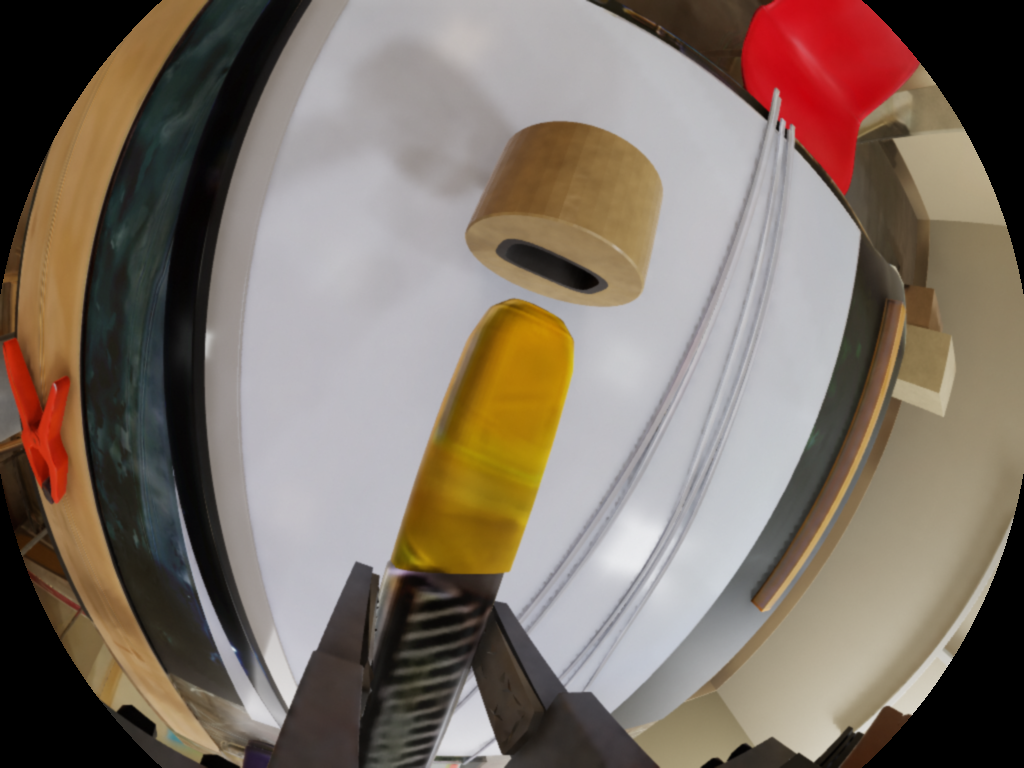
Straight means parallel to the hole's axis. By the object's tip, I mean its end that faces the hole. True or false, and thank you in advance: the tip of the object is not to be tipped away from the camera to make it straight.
True
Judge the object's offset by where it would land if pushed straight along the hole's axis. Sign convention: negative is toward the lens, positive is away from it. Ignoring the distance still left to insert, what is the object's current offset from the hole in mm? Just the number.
-10
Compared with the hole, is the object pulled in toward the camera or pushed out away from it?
Pulled in
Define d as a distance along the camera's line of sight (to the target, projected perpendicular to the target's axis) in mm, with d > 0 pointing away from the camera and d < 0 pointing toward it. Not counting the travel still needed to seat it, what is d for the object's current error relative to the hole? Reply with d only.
-10
